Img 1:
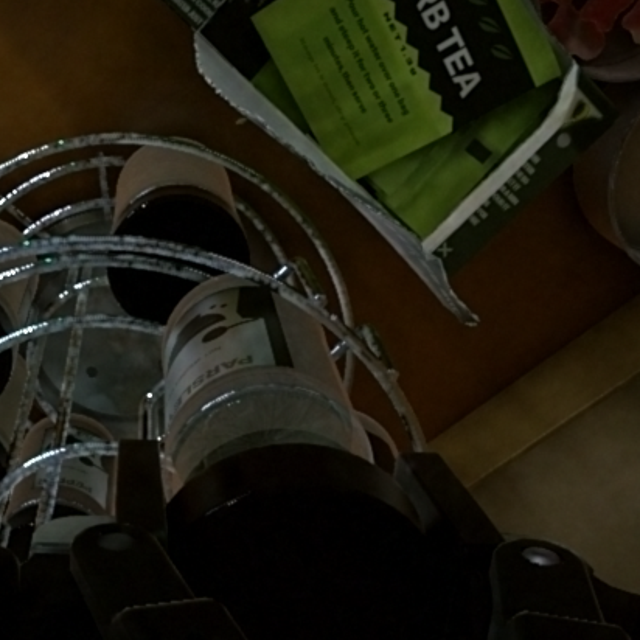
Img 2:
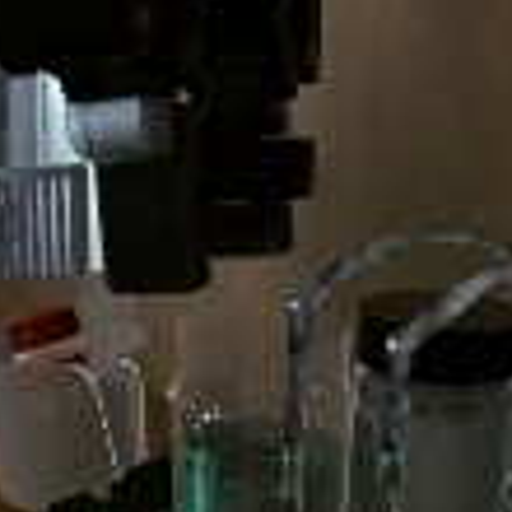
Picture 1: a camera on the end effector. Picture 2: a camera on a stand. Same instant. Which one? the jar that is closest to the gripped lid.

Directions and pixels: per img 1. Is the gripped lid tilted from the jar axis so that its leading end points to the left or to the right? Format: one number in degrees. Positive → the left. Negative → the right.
0
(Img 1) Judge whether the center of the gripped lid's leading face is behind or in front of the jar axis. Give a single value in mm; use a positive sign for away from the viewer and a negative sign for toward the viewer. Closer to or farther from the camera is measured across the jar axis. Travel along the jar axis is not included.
-11
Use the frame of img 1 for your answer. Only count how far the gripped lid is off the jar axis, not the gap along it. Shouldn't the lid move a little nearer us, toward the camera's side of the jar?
No
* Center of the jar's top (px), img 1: (268, 481)
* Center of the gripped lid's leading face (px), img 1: (284, 562)
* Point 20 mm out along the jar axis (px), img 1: (279, 535)
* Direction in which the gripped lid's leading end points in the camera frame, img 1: [0.02, -0.49, 0.87]
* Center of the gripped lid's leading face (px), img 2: (215, 190)
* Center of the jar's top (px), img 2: (262, 382)
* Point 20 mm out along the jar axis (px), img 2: (264, 299)
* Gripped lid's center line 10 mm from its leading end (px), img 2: (216, 146)
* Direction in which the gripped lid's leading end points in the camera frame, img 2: [-0.03, 0.95, 0.30]
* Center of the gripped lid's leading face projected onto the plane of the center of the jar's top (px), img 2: (214, 380)
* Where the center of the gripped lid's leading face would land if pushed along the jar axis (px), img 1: (259, 434)
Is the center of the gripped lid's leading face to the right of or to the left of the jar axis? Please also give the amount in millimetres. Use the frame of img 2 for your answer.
11 mm left
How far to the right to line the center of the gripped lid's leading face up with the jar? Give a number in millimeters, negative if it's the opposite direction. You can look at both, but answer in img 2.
11
